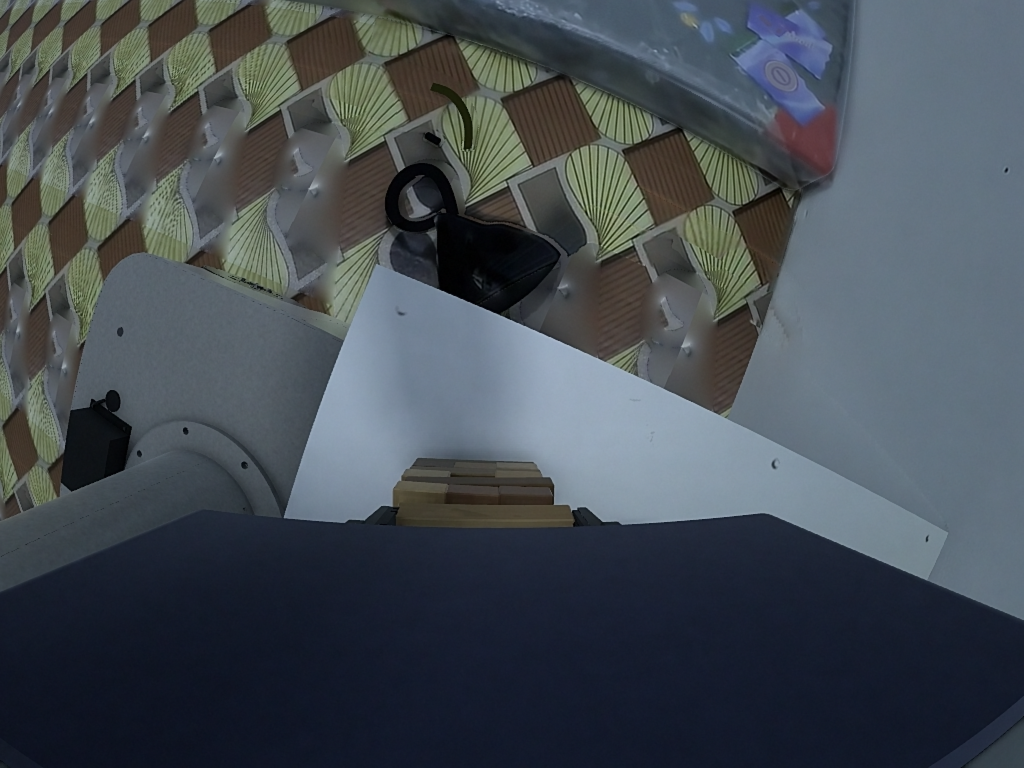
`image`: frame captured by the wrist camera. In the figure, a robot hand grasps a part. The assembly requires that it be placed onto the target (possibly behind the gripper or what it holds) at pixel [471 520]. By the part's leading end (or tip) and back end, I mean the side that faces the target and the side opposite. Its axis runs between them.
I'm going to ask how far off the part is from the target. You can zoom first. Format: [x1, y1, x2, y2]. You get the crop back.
[380, 400, 610, 630]
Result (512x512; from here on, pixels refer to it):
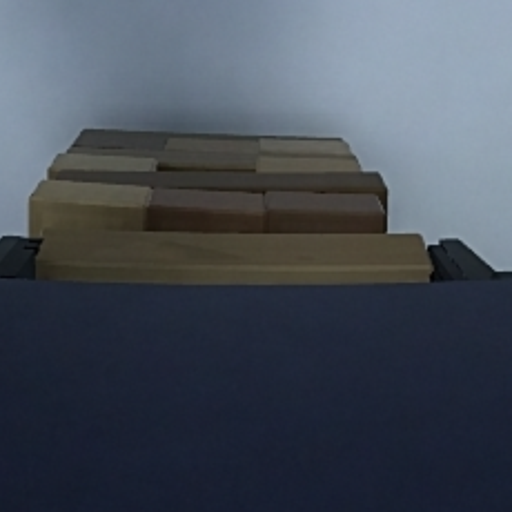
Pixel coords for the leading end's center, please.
[231, 286]
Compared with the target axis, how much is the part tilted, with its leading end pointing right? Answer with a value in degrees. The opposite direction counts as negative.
-0.6
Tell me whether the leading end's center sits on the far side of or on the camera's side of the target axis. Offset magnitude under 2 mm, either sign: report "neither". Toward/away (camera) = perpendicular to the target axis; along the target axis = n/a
neither
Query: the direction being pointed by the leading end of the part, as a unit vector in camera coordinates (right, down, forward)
[-0.05, -0.20, 0.98]
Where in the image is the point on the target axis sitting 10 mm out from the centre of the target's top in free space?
[201, 287]
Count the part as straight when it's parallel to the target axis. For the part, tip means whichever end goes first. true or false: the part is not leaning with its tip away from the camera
true
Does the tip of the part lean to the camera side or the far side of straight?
It leans to the camera side, by 8.0°.
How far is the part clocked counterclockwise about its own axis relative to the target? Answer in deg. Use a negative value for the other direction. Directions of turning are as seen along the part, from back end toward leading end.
1.2
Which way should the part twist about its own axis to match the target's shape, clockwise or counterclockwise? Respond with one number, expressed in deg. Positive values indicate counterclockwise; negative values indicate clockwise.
-1.2
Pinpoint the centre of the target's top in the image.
[203, 267]
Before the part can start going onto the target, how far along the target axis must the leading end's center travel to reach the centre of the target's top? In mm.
8 mm
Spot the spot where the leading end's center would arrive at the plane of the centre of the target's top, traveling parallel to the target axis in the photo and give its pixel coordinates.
[231, 272]
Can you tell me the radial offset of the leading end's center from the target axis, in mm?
5 mm
